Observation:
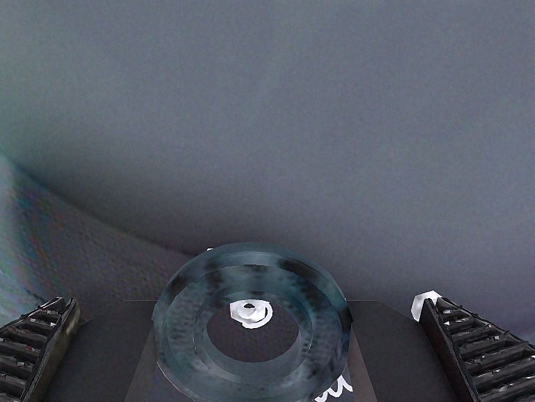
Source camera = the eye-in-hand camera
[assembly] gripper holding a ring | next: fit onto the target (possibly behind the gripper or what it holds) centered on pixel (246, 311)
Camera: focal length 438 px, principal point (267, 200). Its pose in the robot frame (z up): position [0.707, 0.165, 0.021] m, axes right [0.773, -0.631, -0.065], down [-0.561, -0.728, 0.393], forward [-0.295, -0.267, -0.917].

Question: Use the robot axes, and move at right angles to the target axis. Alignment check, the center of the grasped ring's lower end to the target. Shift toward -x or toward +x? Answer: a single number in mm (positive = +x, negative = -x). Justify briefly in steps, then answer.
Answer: Move to the right ≈ -2.3 mm, along [0.67, -0.74, 0.00]
Move further from the camera ≈ 2.1 mm, along [-0.74, -0.67, 0.00]
x: -2.3 × 0.67 + 2.1 × -0.74 = -3.1 mm
=> -3.1

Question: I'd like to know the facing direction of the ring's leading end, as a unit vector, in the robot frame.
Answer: [-0.05, 0.04, -1.00]

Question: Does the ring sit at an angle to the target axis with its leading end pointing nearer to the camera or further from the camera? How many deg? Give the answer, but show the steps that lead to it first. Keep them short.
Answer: If it were straight, the ring would be seen about 39° from end-on
It's seen about 39° from end-on
Its rear end leans 39 - 39 = 0°
=> 0 degrees

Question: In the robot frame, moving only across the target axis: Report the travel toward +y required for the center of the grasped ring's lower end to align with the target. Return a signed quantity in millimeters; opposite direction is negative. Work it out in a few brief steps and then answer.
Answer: Move to the right ≈ -2.3 mm, along [0.67, -0.74, 0.00]
Move further from the camera ≈ 2.1 mm, along [-0.74, -0.67, 0.00]
y: -2.3 × -0.74 + 2.1 × -0.67 = 0.3 mm
=> 0.3

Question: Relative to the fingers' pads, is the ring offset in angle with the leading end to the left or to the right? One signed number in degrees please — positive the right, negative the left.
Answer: 1

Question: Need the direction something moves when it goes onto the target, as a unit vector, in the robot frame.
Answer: [0.00, 0.00, -1.00]

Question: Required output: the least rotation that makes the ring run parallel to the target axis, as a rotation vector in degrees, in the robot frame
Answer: [-2, -3, 0]

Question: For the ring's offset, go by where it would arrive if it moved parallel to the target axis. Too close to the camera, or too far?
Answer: Too close.

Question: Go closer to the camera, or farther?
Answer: Farther.
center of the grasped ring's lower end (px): (252, 326)
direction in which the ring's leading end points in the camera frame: [0.00, -0.39, 0.92]
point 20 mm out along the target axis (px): (236, 367)
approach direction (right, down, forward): [0.07, -0.39, 0.92]

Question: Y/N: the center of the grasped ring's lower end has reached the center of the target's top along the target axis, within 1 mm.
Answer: no
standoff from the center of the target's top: 8.1 mm
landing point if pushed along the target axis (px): (255, 305)
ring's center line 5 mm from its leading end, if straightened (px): (250, 340)
